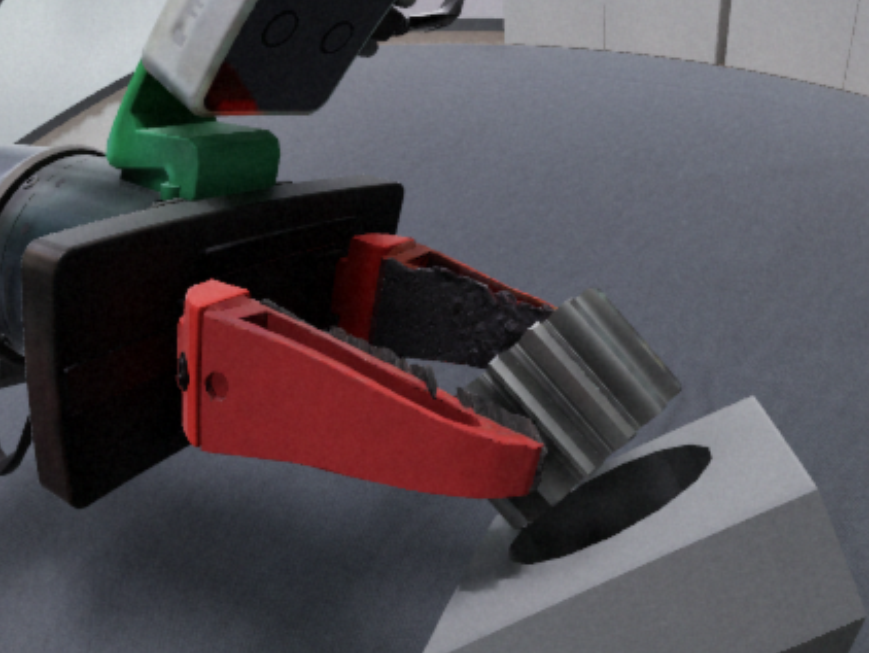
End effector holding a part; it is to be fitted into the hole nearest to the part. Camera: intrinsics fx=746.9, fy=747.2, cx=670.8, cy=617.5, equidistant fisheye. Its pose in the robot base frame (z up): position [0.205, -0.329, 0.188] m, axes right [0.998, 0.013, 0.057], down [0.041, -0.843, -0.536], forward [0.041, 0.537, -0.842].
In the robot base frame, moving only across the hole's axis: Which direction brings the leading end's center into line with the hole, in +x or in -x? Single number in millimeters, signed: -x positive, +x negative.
2.3
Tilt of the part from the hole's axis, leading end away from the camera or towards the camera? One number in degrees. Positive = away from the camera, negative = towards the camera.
-8
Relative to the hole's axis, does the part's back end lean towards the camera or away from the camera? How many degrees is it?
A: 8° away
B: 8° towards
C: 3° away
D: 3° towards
A
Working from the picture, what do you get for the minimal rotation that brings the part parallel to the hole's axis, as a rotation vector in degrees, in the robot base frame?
[4, 14, -5]
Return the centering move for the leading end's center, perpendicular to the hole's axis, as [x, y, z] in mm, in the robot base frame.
[-2.3, 0.3, -1.5]
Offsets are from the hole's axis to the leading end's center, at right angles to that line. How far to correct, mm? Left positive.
2.3 mm
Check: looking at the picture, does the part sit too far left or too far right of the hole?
Too far right
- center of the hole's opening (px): [607, 499]
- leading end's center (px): [598, 456]
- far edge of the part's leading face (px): [596, 448]
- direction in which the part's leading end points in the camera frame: [0.64, 0.71, 0.30]
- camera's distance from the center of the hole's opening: 14.8 cm
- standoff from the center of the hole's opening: 9.0 mm
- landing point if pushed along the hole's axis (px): [619, 496]
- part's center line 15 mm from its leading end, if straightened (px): [562, 388]
